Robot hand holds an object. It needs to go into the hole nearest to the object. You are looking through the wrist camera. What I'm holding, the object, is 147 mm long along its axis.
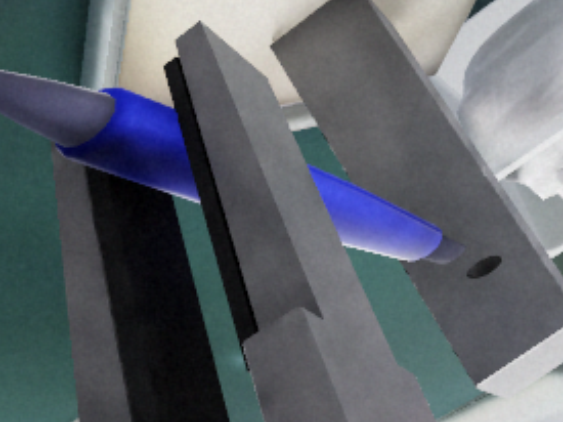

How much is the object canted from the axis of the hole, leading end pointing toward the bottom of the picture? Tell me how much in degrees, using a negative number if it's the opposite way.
-5

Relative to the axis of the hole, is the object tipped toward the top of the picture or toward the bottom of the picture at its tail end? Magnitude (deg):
Down, 5 deg

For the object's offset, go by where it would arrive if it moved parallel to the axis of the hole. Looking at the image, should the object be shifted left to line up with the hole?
No

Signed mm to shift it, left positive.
-4 mm

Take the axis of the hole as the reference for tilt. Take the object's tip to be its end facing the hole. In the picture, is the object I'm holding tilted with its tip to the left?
No

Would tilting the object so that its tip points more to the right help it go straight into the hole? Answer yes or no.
no
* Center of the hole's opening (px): x=484, y=267
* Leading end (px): x=454, y=255
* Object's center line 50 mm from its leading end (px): x=360, y=220
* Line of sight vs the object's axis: 20 deg
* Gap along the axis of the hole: 10 mm
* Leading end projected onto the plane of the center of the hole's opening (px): x=468, y=265
